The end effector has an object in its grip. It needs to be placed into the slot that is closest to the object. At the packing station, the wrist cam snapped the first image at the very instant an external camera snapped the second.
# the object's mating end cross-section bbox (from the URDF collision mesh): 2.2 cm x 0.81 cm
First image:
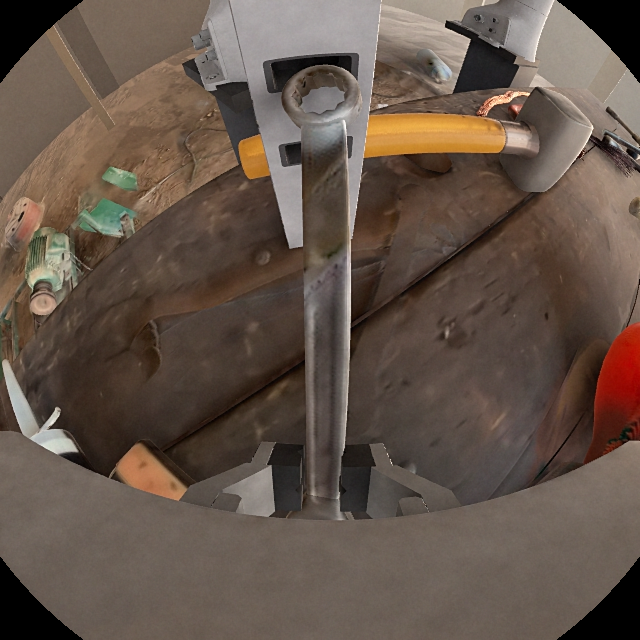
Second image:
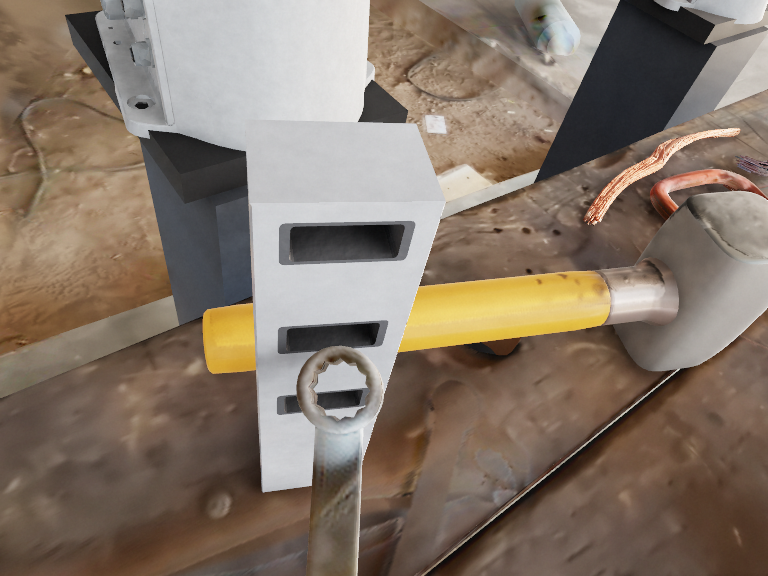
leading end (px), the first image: [320, 71]
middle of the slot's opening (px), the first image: [312, 71]
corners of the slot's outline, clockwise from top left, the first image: [270, 62], [352, 55], [350, 82], [274, 90]
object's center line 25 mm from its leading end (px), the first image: [320, 139]
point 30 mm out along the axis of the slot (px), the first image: [331, 116]
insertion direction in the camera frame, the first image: [-0.17, -0.95, 0.25]
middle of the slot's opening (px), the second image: [332, 337]
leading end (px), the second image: [342, 347]
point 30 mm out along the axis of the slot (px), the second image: [349, 442]
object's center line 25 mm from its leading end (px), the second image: [335, 446]
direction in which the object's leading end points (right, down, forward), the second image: [0.06, -0.97, 0.23]
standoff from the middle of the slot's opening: 4.5 mm
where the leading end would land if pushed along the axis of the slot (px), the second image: [340, 333]
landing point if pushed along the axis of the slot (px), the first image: [318, 66]
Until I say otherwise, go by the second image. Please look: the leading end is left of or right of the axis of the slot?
right
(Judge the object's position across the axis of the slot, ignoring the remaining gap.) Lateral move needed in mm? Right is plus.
-2.1 mm
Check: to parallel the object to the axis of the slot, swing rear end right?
yes
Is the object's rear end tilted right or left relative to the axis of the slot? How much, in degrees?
14° left
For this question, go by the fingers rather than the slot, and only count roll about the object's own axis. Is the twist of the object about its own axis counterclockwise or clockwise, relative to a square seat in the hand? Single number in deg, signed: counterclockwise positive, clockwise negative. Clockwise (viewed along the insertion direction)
12
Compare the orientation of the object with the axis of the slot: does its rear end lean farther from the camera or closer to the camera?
farther
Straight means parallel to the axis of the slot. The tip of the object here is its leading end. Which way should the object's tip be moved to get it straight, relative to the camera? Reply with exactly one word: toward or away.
away
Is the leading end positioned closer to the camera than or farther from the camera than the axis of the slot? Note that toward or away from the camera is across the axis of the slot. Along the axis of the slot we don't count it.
closer
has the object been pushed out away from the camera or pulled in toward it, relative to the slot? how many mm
pulled in toward the camera, 1.3 mm
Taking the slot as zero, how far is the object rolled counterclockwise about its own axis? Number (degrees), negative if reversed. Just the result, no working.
15
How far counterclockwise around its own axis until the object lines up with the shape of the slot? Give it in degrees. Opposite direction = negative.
-15
